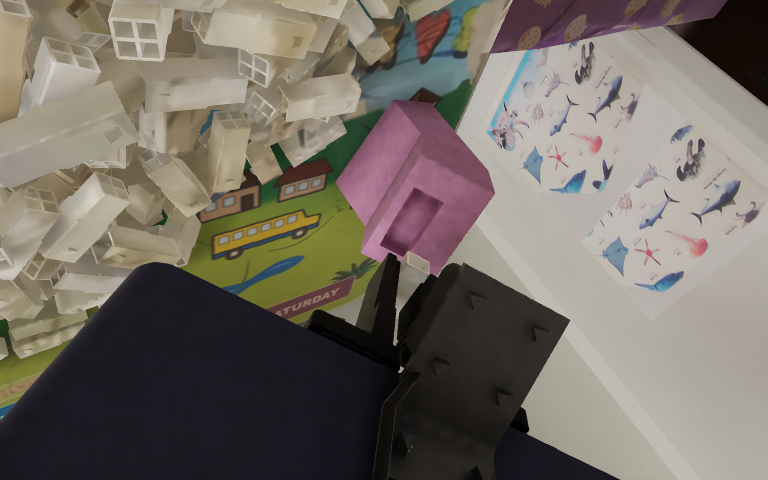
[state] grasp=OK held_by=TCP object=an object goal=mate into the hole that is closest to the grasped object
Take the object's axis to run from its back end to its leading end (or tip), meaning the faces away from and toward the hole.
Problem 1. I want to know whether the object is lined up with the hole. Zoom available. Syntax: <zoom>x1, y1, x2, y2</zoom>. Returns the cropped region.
<zoom>300, 160, 480, 340</zoom>
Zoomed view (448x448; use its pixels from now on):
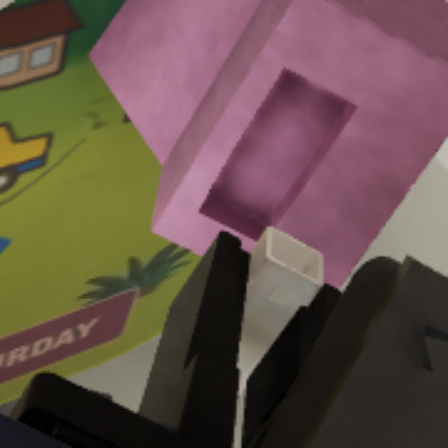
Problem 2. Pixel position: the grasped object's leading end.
[252, 301]
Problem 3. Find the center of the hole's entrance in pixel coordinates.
[274, 159]
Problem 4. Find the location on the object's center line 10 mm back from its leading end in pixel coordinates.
[249, 337]
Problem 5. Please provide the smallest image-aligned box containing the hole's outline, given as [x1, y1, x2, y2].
[194, 67, 358, 245]
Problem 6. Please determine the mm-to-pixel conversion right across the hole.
6.1
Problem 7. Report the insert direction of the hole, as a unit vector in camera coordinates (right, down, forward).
[0.05, -0.48, 0.87]
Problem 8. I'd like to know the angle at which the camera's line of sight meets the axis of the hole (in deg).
27°
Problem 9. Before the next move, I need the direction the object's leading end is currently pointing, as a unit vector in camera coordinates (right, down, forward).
[0.07, -0.47, 0.88]
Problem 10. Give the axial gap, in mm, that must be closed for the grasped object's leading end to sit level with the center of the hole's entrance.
20.7 mm
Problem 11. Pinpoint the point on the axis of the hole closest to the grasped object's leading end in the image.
[272, 223]
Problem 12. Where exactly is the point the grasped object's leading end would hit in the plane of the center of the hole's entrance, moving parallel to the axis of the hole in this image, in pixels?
[255, 233]
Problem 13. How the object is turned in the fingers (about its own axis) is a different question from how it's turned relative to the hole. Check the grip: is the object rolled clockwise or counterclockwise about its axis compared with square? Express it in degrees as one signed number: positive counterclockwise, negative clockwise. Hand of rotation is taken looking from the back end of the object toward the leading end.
0
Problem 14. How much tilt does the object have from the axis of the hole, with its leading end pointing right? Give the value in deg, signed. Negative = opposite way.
1
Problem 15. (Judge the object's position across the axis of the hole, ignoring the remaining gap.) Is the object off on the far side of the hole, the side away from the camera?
Yes
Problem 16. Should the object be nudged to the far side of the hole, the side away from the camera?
No
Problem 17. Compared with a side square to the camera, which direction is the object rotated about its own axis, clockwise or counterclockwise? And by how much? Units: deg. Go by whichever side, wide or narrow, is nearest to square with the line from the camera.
Clockwise, 27°
